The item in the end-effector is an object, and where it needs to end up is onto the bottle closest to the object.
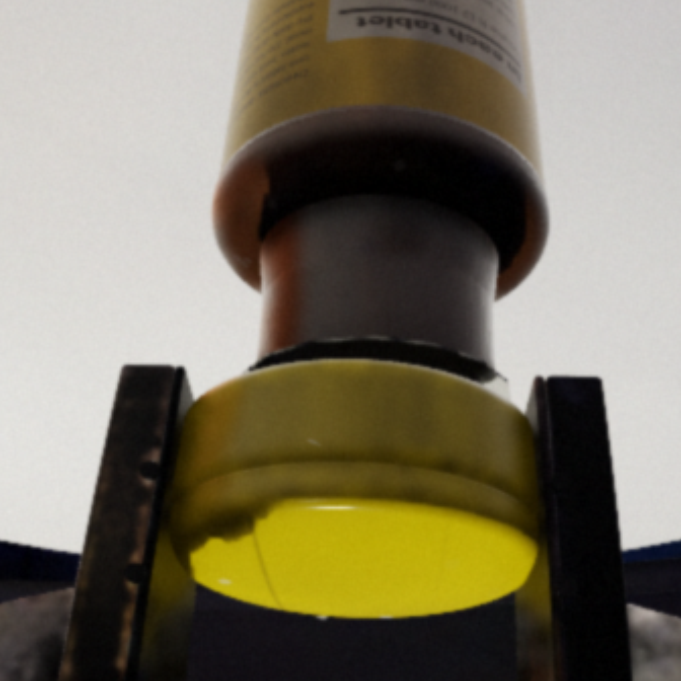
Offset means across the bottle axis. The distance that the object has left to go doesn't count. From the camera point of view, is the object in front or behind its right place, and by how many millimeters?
In front, 16.1 mm
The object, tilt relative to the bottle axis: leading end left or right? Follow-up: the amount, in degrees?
0°
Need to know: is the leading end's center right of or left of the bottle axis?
left
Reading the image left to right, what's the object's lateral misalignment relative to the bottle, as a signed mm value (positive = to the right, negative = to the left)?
-1.8 mm
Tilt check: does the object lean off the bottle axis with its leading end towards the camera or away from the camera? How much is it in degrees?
away, 5°
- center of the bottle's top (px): x=374, y=402
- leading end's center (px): x=357, y=450
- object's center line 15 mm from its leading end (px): x=352, y=577
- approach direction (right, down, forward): [0.04, -0.90, 0.43]
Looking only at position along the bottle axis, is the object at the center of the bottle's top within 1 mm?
no
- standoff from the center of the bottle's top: 12.8 mm
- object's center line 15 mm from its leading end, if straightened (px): x=352, y=580
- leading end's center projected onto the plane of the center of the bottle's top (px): x=361, y=348
